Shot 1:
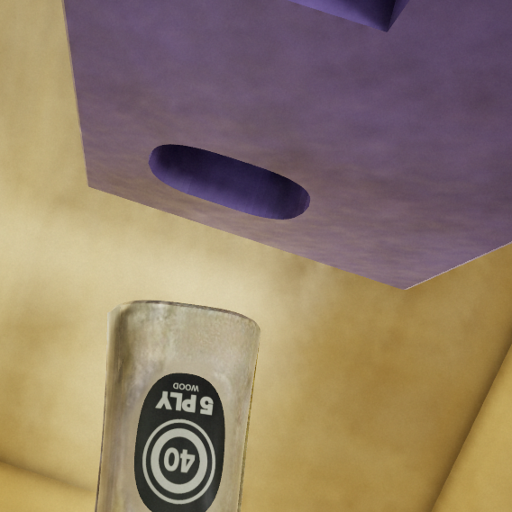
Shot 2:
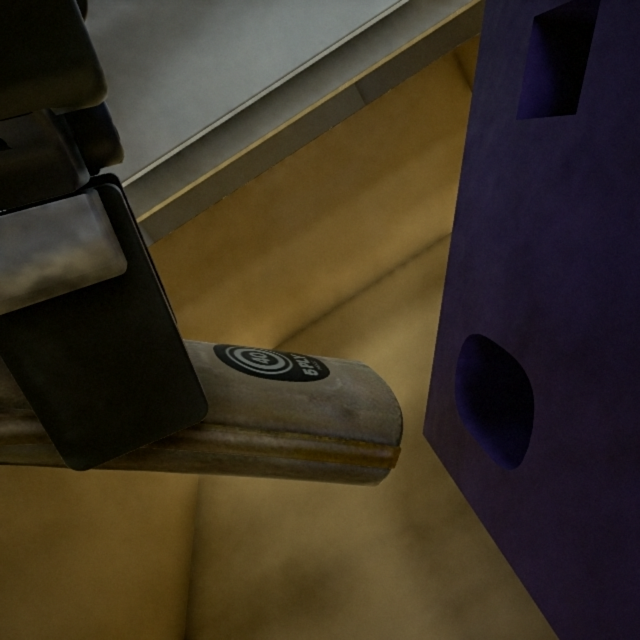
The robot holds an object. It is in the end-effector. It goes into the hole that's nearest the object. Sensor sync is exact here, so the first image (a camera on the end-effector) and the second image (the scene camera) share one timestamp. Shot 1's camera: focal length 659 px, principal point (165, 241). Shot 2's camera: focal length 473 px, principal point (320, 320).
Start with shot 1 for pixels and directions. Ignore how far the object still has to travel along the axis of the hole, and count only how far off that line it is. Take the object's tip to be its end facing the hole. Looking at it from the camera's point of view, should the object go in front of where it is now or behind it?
front

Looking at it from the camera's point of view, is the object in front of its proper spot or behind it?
behind

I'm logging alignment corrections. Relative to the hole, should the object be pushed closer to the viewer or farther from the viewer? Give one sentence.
It should be pushed closer to the viewer.

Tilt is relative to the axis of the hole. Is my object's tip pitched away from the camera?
Yes.

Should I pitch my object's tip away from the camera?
No.

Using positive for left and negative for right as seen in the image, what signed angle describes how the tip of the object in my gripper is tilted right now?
10°
